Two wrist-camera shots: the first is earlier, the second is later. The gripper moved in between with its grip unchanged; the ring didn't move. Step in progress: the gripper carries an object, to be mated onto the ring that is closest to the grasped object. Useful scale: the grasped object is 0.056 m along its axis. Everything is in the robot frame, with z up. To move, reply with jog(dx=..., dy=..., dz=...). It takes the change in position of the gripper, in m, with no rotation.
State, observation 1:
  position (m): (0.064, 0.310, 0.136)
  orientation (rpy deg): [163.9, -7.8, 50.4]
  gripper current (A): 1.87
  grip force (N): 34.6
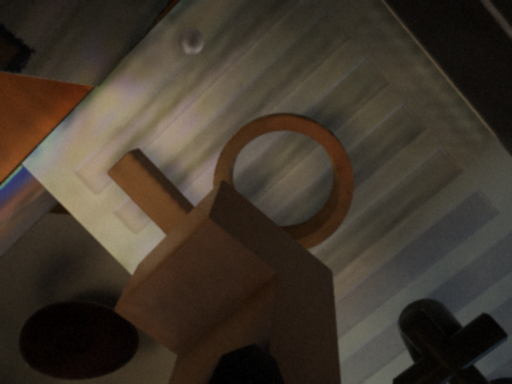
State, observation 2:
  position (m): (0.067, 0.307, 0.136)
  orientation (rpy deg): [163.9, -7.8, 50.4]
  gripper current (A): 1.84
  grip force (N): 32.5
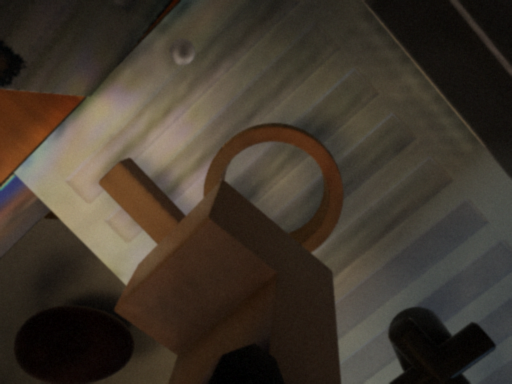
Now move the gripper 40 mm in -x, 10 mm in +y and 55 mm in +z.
jog(dx=-0.040, dy=0.010, dz=0.055)
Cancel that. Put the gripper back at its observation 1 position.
jog(dx=-0.003, dy=0.003, dz=0.000)
